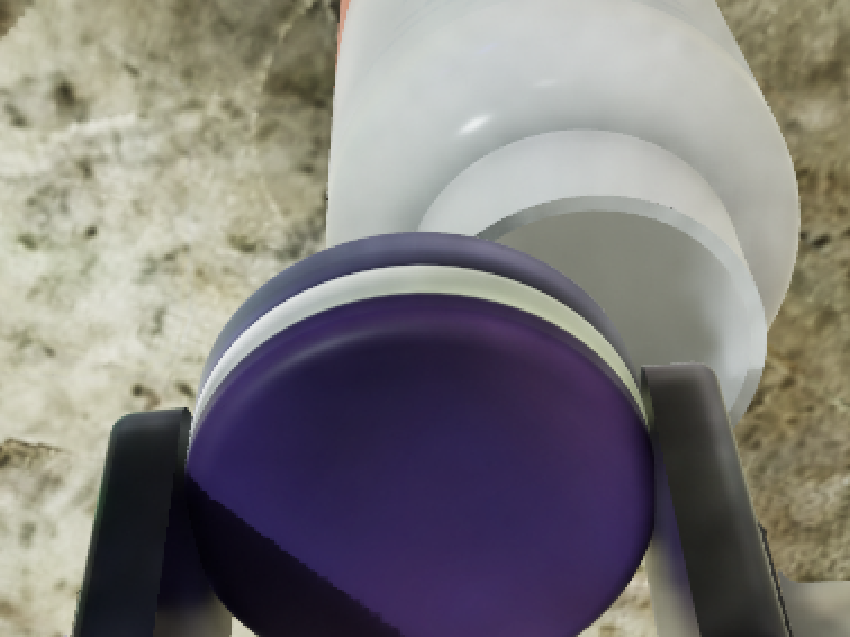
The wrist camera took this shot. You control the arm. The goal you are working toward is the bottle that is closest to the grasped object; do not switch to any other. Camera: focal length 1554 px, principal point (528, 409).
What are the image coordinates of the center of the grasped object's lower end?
(420, 423)
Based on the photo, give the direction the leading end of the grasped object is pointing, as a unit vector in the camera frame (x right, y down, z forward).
[-0.07, -0.58, 0.81]
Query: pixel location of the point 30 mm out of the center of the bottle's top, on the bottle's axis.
(629, 561)
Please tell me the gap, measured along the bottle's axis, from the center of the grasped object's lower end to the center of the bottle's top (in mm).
7
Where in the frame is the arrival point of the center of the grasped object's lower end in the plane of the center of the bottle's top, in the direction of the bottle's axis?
(419, 381)
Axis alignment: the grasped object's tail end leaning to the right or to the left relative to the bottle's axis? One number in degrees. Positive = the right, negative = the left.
-0.2
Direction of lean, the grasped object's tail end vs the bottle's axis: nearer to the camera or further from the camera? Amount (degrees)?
1.2° further
